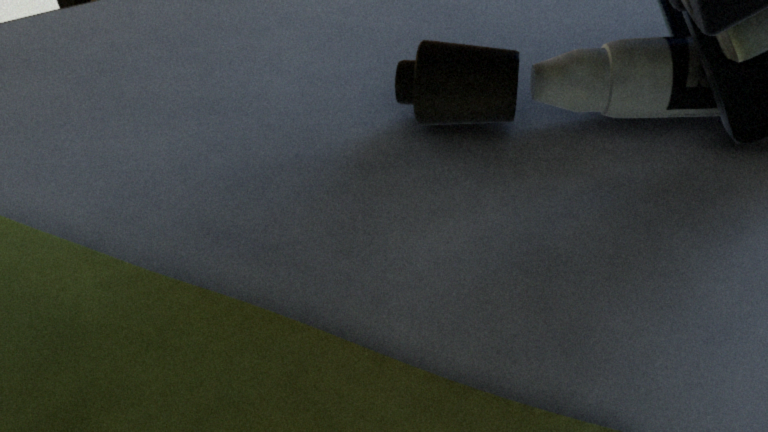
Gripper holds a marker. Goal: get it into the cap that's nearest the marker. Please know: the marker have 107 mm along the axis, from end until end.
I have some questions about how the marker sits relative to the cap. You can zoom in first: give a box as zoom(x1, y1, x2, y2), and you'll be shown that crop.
zoom(438, 0, 768, 330)
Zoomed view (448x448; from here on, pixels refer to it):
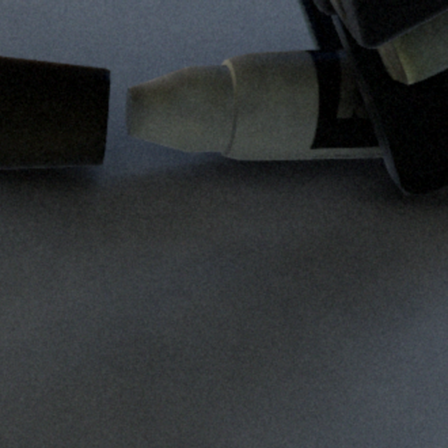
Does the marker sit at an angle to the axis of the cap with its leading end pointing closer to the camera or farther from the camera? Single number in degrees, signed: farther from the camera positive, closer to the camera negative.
-8.5
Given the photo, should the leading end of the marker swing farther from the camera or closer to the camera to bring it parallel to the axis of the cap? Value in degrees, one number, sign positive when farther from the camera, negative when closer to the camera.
8.5
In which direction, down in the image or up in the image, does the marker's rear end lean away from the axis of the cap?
Up
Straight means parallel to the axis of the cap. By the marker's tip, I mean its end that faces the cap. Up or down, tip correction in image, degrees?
Up 4.3°
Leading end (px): (128, 111)
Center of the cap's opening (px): (106, 117)
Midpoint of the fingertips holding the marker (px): (435, 123)
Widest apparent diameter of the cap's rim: 87 px
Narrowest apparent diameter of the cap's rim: 2 px
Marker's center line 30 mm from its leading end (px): (309, 105)
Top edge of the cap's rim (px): (109, 73)
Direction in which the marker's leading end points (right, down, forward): [-1.00, 0.03, 0.07]
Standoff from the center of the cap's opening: 3.6 mm
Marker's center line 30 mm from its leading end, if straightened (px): (315, 118)
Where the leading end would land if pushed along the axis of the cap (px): (107, 111)
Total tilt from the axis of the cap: 9.5°
